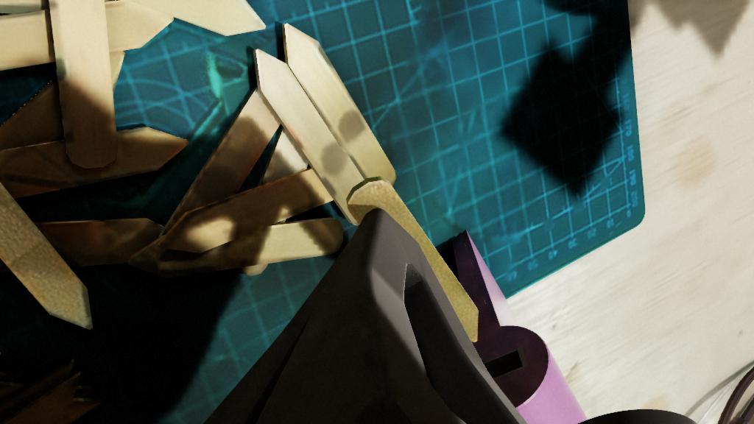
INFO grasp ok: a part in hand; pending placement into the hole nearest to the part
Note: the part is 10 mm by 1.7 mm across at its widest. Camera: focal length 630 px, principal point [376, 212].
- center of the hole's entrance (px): [494, 368]
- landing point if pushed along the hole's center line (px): [490, 364]
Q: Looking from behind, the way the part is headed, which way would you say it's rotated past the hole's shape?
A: Counterclockwise.
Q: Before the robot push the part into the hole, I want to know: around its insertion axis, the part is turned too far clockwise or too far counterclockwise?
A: Too far counterclockwise
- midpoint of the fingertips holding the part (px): [384, 239]
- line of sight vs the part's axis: 40.9°
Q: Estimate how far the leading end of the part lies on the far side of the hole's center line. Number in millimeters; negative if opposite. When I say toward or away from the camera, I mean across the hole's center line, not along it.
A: +2.1
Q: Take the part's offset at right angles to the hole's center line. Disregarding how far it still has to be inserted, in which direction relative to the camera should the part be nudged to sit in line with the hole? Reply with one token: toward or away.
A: toward
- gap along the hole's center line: 10.0 mm
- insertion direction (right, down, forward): [0.48, 0.74, 0.47]
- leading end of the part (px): [474, 339]
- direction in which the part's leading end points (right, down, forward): [0.49, 0.66, 0.57]
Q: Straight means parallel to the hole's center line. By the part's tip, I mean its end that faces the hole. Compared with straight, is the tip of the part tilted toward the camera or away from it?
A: The tip is tilted 6.7° away from the camera.
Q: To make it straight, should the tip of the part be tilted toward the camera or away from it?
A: The tip should be tilted 6.7° toward the camera.
